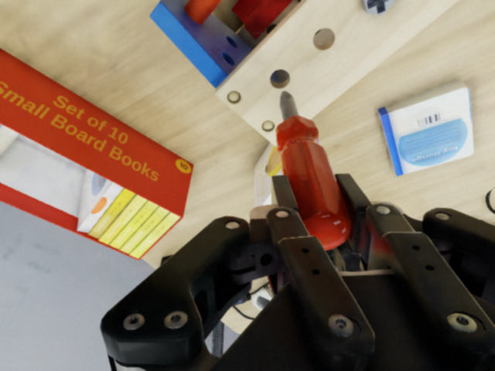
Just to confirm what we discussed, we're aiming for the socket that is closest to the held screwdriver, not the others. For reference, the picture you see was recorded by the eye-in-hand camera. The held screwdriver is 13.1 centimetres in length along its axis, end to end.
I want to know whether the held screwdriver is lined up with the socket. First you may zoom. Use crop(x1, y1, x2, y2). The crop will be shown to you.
crop(250, 40, 350, 140)
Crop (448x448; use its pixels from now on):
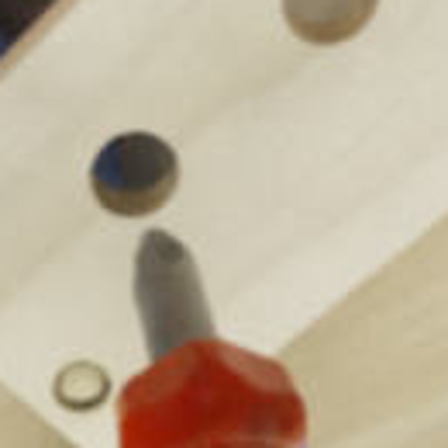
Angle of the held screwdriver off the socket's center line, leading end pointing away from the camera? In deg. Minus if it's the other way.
1
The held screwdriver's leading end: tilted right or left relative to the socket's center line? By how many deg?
Left, 3°
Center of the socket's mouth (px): (135, 175)
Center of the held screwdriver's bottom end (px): (153, 238)
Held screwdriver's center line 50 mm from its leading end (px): (201, 411)
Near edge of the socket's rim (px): (129, 133)
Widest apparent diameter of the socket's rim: 90 px
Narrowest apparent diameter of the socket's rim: 83 px
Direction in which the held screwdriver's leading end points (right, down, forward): [-0.04, -0.65, 0.76]
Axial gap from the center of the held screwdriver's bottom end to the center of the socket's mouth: 22.2 mm
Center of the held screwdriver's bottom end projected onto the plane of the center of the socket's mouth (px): (145, 175)
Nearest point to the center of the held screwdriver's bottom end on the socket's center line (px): (143, 239)
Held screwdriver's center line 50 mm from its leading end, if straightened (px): (178, 419)
